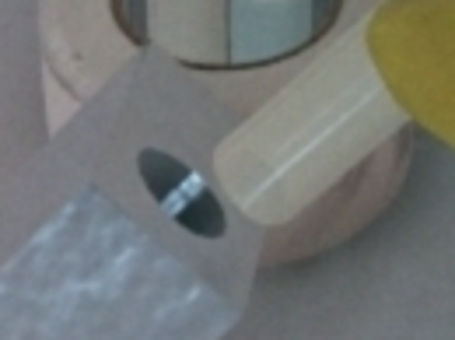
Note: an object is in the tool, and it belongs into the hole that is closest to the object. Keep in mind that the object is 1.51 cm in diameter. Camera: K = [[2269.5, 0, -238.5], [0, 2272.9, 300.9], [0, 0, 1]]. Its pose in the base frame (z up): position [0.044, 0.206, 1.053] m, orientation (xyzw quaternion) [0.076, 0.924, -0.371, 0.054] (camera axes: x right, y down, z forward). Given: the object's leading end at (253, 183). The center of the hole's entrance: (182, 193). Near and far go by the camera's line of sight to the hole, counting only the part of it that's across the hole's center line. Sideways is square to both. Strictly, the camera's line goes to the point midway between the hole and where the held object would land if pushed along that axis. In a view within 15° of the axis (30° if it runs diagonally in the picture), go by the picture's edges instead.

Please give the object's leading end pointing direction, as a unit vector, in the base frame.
[0.61, -0.16, -0.78]

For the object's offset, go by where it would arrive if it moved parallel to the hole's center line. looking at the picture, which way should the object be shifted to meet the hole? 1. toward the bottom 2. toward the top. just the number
2

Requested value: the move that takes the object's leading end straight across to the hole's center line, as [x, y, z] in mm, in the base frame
[4.8, -1.4, 4.7]

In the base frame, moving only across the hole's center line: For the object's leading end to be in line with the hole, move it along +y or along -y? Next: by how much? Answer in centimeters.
-y, 0.14 cm
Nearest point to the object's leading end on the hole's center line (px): (218, 159)

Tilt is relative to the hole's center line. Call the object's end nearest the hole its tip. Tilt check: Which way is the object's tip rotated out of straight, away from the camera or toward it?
The tip is rotated 11.1° away from the camera.

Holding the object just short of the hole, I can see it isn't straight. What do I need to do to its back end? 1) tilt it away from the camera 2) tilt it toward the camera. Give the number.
1
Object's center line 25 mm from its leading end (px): (369, 83)
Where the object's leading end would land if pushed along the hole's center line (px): (217, 216)

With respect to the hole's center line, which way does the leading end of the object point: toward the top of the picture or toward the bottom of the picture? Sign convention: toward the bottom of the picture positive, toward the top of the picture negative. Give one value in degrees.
-1.7

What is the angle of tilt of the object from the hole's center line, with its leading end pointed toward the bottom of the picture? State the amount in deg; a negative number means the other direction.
-1.7
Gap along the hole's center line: 0.77 cm
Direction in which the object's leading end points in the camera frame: [-0.49, 0.52, 0.70]
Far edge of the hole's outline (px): (200, 177)

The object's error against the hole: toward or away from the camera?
Away

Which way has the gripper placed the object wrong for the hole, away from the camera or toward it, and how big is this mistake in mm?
Away from the camera, 3.4 mm.

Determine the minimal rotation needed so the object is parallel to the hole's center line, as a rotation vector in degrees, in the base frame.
[7, -6, 7]
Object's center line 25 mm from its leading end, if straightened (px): (376, 69)
